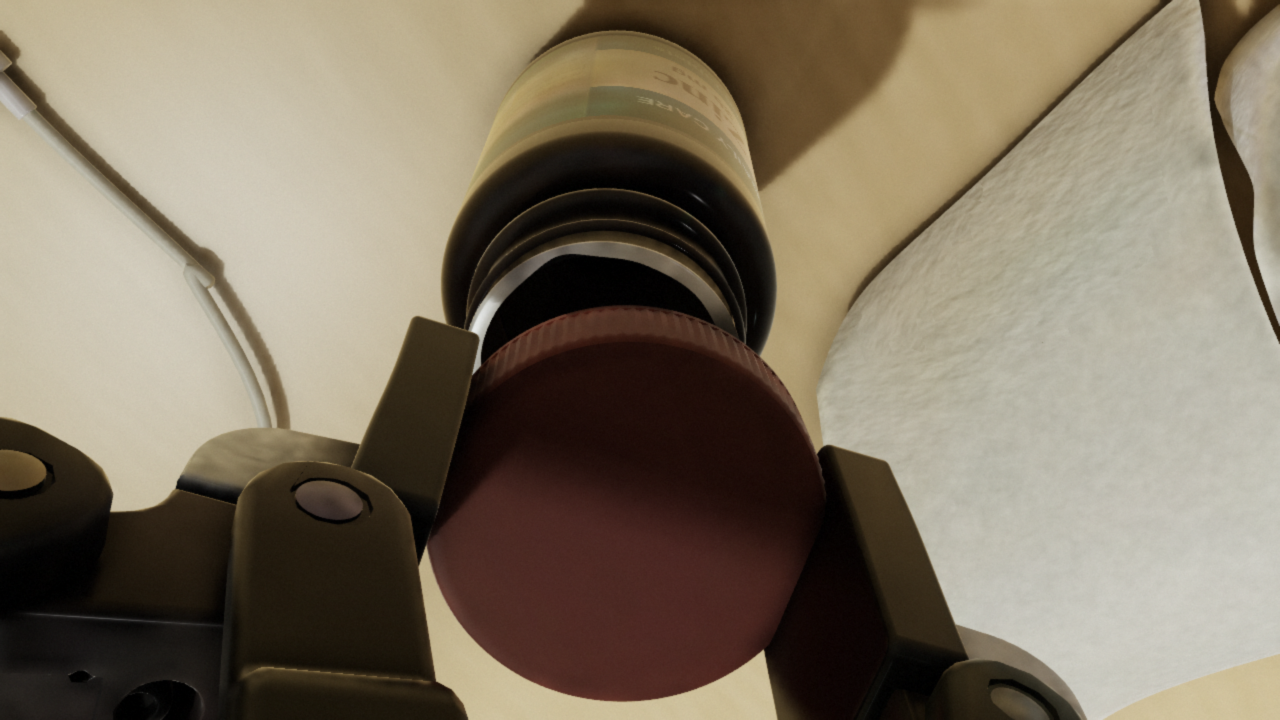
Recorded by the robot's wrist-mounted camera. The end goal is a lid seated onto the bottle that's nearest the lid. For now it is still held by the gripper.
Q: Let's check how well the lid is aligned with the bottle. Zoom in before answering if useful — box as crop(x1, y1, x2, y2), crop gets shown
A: crop(320, 10, 1000, 690)
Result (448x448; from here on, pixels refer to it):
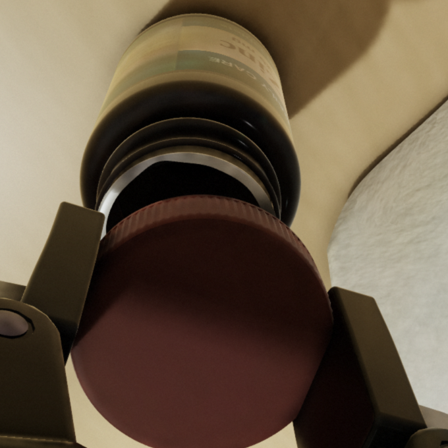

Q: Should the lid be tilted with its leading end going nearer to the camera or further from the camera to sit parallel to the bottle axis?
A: Nearer
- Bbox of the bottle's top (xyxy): [95, 153, 279, 317]
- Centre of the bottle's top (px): (186, 239)
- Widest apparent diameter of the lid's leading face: 249 px
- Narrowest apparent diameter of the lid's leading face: 227 px

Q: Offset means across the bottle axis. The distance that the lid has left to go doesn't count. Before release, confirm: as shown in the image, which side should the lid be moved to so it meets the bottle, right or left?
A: Left

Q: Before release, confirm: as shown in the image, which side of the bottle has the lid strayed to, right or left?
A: Right

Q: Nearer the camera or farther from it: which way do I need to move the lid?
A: Nearer the camera.

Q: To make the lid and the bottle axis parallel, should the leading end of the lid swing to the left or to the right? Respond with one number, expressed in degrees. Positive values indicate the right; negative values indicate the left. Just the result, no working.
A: 2.6

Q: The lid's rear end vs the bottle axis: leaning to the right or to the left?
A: Right
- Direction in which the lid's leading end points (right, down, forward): [-0.05, -0.32, 0.95]
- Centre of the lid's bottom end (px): (200, 313)
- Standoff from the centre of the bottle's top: 23 mm
